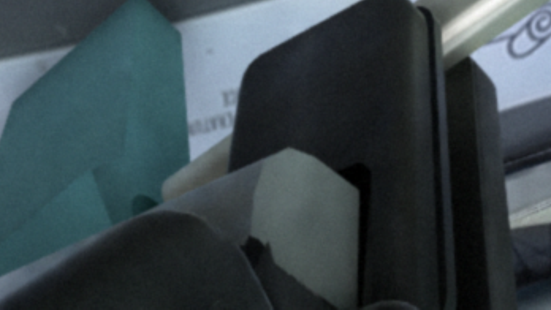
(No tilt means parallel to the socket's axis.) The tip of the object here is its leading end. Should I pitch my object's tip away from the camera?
No.
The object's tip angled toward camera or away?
away
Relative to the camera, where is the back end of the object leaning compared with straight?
Toward the camera
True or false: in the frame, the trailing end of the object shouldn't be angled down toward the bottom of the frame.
True
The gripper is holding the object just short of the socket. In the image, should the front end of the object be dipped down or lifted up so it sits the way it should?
down
